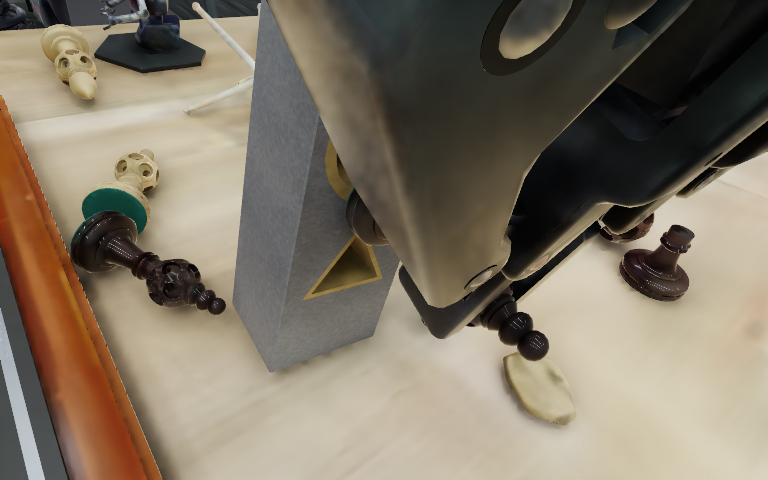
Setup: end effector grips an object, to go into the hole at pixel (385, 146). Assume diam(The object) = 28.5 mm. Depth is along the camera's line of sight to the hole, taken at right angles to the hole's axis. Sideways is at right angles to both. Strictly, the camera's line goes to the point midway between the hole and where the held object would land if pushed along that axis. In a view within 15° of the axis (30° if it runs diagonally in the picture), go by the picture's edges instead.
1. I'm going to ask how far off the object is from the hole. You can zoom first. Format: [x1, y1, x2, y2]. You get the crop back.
[220, 20, 680, 480]
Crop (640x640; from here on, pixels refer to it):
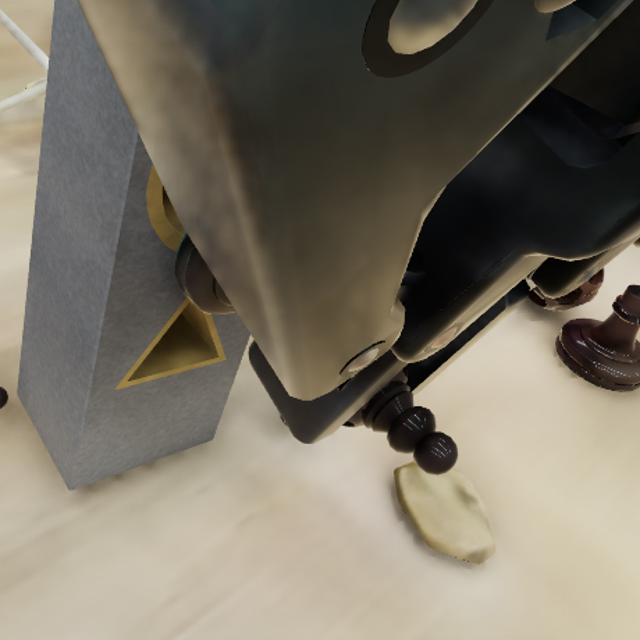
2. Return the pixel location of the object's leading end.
[225, 246]
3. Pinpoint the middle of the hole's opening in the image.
[229, 175]
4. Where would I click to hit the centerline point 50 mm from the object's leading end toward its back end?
[375, 397]
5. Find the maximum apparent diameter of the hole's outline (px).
158 px
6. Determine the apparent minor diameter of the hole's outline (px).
109 px
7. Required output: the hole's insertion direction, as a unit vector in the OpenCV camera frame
[-0.56, -0.60, 0.58]
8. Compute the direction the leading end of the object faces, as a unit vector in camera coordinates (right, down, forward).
[-0.55, -0.61, 0.58]
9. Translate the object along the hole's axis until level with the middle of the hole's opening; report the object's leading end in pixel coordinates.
[220, 241]
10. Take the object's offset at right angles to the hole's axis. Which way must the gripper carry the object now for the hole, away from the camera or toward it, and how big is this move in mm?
Toward the camera, 12.4 mm.
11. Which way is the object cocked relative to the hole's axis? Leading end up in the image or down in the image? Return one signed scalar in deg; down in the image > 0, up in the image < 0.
-1
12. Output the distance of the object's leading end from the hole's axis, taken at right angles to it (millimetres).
17.3 mm
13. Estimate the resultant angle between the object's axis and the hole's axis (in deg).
1°
